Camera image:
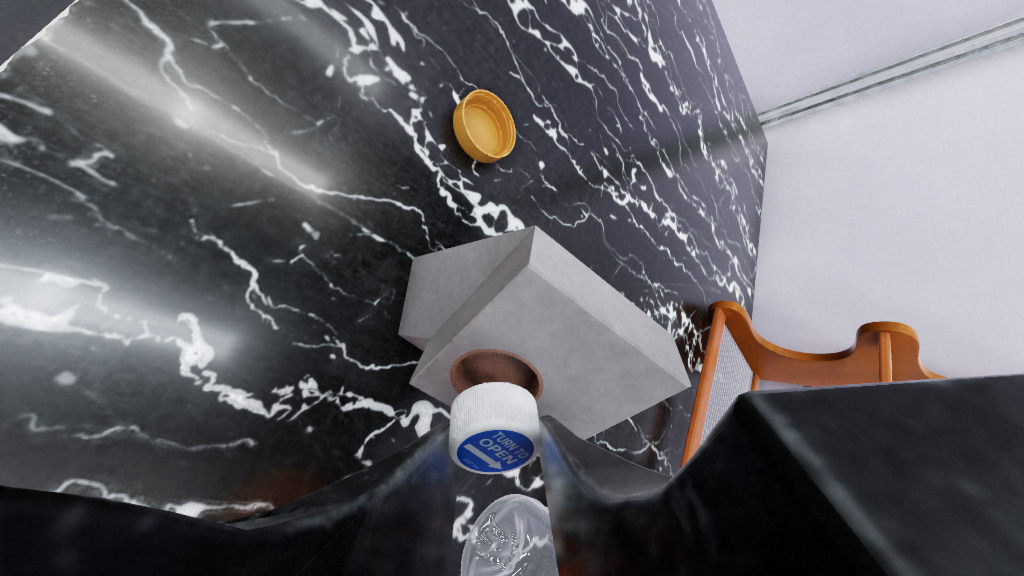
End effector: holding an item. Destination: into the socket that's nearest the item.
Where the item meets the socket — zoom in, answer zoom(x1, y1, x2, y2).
zoom(390, 310, 580, 500)
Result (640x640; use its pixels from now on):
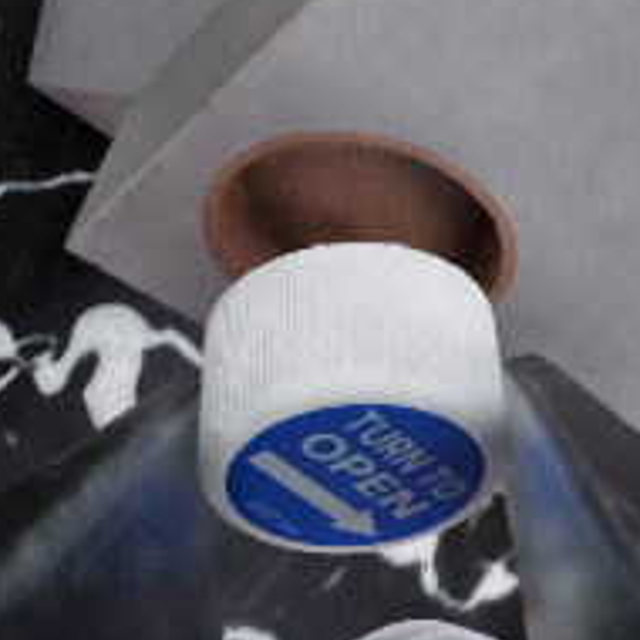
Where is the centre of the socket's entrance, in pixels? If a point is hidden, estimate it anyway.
[357, 244]
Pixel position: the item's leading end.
[350, 335]
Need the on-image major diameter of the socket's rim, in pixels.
291
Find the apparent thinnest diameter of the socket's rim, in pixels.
188
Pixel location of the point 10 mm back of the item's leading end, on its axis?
[354, 423]
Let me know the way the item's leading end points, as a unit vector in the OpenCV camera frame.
[-0.08, -0.57, 0.82]
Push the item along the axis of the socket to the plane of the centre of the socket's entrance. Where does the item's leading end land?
[361, 281]
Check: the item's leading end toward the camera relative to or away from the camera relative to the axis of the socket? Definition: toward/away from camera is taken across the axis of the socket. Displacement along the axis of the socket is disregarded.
away
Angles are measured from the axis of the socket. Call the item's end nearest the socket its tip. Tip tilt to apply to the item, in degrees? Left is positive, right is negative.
-12°
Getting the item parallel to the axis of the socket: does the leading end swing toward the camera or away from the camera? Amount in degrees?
2 degrees toward
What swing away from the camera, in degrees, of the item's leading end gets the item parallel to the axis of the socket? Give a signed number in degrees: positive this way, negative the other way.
-2
